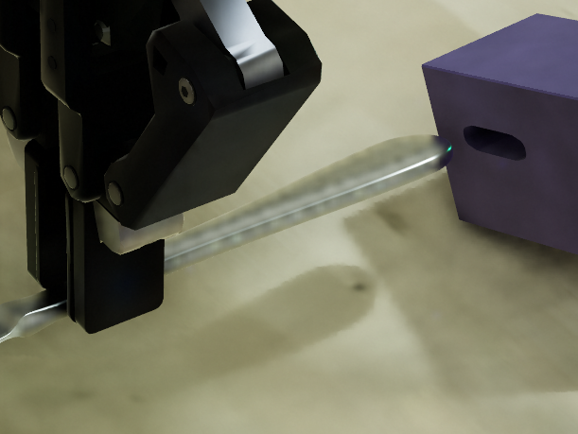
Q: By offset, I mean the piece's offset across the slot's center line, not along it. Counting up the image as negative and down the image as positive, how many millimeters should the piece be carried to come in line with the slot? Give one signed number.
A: +5.5 mm
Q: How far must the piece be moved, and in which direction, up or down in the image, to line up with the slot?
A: 5.5 mm down
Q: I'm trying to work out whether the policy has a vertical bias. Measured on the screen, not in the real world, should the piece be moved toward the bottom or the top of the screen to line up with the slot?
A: Bottom
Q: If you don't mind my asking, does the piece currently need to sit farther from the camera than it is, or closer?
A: closer
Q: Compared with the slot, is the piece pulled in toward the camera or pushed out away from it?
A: Pushed out
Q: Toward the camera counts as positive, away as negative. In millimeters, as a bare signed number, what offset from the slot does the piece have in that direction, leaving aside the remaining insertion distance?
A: -4.7
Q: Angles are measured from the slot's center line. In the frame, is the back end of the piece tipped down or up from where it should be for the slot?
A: up
